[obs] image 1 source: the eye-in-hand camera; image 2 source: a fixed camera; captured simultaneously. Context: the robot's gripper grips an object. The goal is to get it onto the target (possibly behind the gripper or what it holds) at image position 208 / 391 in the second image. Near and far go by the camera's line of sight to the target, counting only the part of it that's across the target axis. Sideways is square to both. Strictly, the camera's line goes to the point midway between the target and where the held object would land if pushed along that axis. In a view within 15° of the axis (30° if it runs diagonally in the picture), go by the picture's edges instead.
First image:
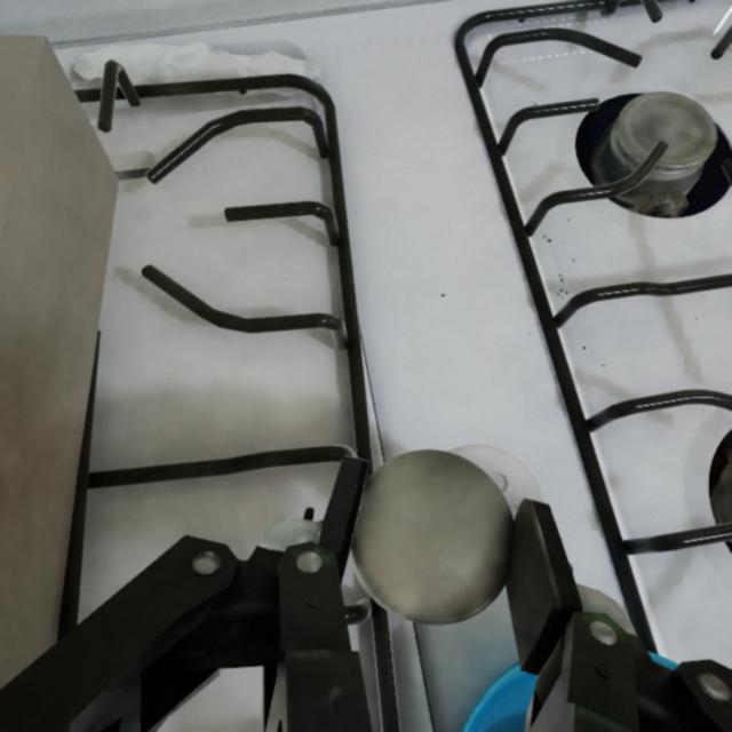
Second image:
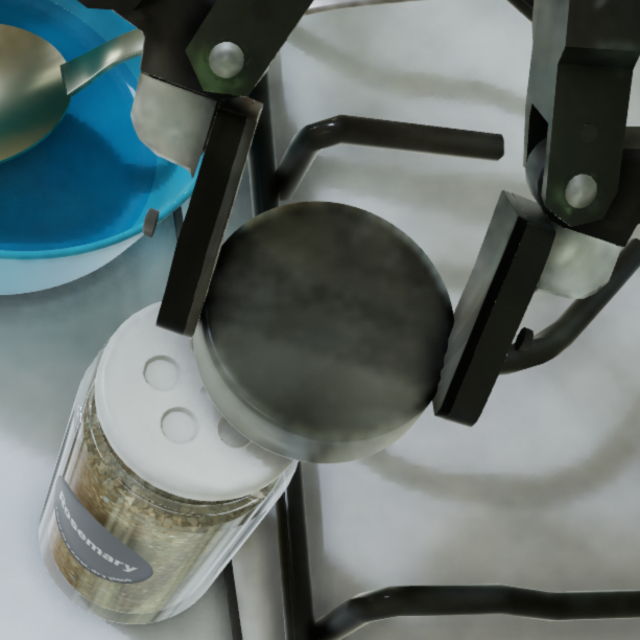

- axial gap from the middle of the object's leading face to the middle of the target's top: 6 mm
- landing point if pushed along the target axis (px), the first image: (422, 537)
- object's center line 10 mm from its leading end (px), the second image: (328, 325)
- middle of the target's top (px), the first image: (482, 506)

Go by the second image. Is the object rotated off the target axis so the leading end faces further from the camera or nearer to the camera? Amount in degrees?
5 deg further

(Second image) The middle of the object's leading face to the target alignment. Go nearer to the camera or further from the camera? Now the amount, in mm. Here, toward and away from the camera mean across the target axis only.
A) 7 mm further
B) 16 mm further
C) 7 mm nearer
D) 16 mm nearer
D

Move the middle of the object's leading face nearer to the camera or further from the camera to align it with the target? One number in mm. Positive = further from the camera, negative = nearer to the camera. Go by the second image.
-16
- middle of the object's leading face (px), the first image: (424, 536)
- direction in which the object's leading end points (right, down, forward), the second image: [-0.28, 0.26, 0.92]
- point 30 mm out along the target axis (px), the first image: (506, 494)
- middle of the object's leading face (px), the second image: (317, 347)
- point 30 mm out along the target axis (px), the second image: (247, 318)
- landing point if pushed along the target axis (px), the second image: (309, 359)

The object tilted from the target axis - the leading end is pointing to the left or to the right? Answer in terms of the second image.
right

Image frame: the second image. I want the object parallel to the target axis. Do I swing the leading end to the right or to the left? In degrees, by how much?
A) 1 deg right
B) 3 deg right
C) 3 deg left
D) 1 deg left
C

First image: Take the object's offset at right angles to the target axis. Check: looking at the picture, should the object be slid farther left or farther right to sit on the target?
Farther right

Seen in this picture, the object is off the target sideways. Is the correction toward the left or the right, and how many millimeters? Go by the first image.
Toward the right, 18 mm

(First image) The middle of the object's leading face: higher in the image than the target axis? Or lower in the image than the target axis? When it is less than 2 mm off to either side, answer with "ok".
lower

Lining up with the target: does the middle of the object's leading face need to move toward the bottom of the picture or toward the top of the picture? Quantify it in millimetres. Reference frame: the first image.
9 mm up
